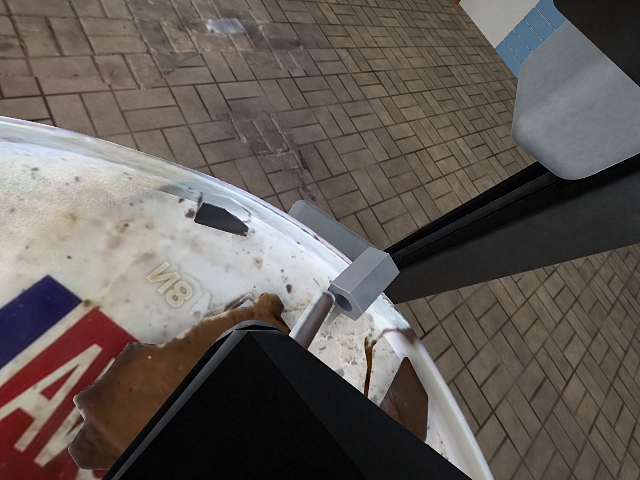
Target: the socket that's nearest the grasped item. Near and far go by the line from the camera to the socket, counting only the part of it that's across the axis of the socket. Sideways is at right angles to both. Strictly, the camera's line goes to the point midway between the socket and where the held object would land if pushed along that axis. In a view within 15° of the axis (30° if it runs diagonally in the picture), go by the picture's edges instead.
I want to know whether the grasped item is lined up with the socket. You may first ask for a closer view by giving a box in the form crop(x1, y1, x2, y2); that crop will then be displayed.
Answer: crop(250, 220, 360, 330)
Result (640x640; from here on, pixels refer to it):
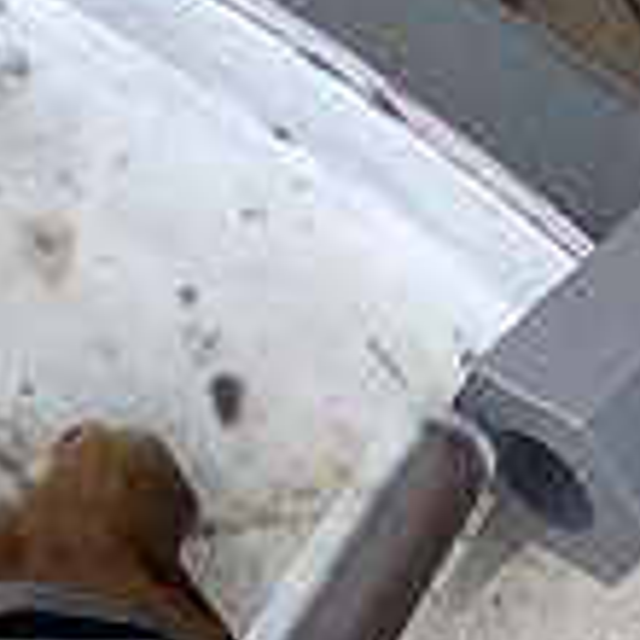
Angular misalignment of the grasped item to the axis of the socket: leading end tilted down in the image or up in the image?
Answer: Up
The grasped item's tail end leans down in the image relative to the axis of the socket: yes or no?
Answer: Yes
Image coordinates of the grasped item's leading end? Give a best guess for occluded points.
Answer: (451, 434)
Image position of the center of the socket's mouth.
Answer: (541, 480)
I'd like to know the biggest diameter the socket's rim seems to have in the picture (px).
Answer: 138 px
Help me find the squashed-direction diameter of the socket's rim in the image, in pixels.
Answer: 56 px
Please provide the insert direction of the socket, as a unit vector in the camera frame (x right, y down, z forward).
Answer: [0.68, -0.54, 0.50]
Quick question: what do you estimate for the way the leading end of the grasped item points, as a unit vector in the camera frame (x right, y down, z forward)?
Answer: [0.51, -0.69, 0.52]
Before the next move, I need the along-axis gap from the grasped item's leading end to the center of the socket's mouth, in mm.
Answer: 1.5 mm
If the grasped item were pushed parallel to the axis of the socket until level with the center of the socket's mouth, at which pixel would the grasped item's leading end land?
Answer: (464, 421)
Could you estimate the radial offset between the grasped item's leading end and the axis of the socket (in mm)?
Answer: 7.6 mm
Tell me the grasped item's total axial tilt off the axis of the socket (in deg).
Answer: 13°
